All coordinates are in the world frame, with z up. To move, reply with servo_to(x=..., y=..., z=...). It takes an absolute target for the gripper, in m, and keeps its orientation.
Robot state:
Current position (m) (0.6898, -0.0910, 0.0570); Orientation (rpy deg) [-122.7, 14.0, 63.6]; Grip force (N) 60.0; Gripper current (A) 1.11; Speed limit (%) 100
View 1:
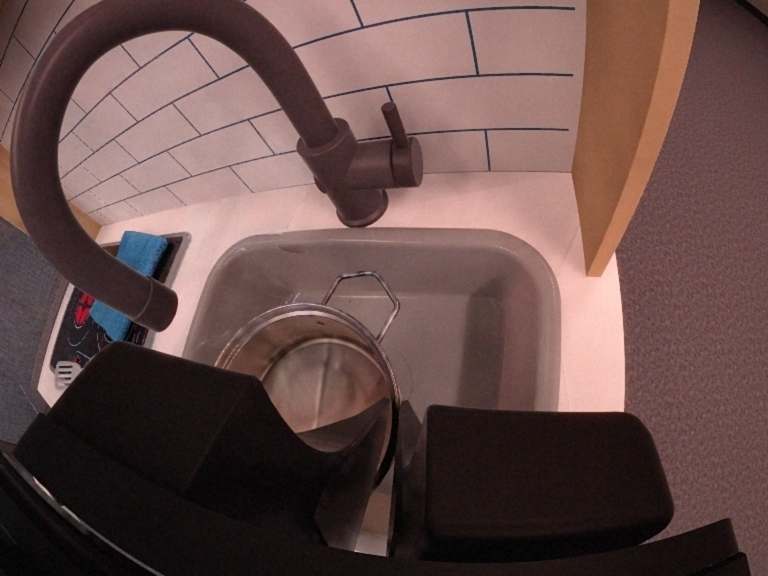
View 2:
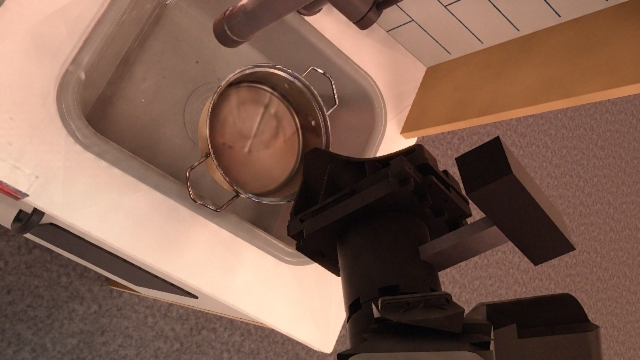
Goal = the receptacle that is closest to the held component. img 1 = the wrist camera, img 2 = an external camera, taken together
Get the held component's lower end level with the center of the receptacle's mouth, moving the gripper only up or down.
servo_to(x=0.6898, y=-0.0910, z=0.0486)
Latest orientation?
[-122.7, 14.0, 63.6]
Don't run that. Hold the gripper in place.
servo_to(x=0.6898, y=-0.0910, z=0.0570)
